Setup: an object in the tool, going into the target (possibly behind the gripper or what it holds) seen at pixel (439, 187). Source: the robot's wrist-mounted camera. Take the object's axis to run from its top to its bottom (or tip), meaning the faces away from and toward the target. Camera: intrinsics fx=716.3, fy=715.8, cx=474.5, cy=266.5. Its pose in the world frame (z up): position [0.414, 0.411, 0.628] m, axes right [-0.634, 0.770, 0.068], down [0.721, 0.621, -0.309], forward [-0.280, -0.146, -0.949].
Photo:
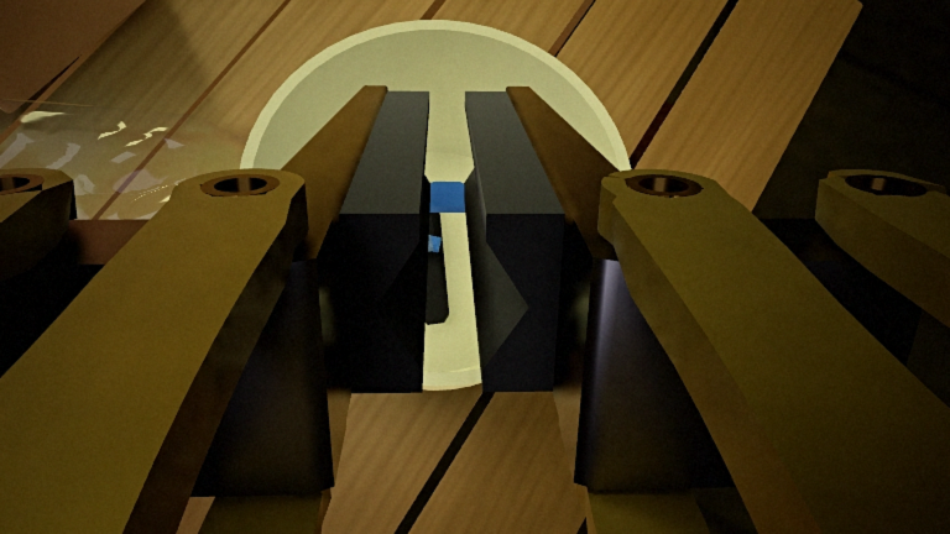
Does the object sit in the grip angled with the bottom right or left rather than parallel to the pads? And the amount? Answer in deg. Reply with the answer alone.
0 degrees
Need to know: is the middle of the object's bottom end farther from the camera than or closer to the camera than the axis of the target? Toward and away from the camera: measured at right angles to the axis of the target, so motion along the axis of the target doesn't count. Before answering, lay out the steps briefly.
Bottom at (446, 199), target at (439, 187)
Gap along the axis ≈ 31.0 mm
Pushed straight in, it lands at (442, 252)
Its miss has a component of 64.4 px closer to the camera
Scale that way ≈ 3.9 px/mm
Offset = 64.4 / 3.9 = 16.5 mm
Answer: closer
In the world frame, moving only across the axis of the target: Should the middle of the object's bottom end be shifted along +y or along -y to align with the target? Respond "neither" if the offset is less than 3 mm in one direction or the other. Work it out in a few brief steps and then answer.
Move right ≈ -1.8 mm, along [-0.60, 0.80, 0.00]
Move farther from the camera ≈ 16.5 mm, along [-0.80, -0.60, 0.00]
y: -1.8 × 0.8 + 16.5 × -0.6 = -11.3 mm
Answer: -y
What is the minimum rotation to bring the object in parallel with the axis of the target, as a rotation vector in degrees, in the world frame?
[3, -6, 0]
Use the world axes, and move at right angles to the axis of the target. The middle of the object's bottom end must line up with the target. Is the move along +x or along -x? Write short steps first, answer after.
Move right ≈ -1.8 mm, along [-0.60, 0.80, 0.00]
Move farther from the camera ≈ 16.5 mm, along [-0.80, -0.60, 0.00]
x: -1.8 × -0.6 + 16.5 × -0.8 = -12.1 mm
Answer: -x
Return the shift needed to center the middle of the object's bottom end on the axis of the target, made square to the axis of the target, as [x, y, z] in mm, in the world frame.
[-12.1, -11.3, 0.0]
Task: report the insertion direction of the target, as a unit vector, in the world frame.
[0.00, 0.00, -1.00]
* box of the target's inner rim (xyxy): [249, 29, 621, 370]
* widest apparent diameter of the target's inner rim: 372 px
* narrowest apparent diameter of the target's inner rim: 340 px
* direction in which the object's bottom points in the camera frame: [-0.05, 0.20, 0.98]
